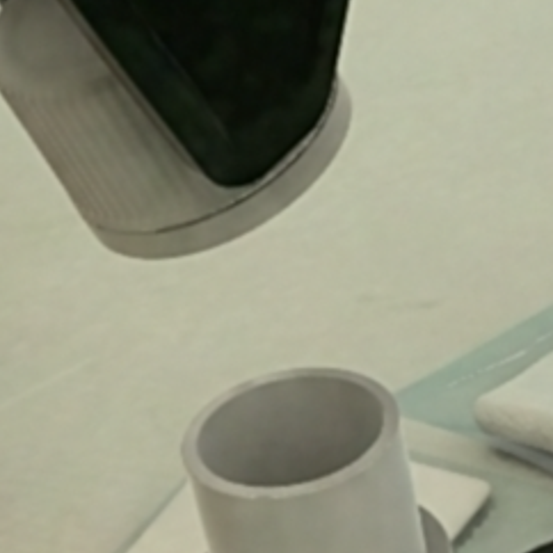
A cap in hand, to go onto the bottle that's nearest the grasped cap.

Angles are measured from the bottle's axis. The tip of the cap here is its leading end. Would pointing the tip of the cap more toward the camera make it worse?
No
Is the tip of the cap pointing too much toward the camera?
No
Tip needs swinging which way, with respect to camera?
Toward the camera.
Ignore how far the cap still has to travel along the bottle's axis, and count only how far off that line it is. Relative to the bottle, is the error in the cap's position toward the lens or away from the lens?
Away from the lens
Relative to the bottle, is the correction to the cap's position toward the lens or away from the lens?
Toward the lens
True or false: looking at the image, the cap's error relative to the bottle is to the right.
False
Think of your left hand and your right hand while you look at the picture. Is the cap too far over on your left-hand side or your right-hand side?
It's too far over on the left-hand side.
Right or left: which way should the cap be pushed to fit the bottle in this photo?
It should be pushed to the right.
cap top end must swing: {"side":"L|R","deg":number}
{"side":"R","deg":16}
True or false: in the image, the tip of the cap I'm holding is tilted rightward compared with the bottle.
True
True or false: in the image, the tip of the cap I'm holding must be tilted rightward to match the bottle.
False
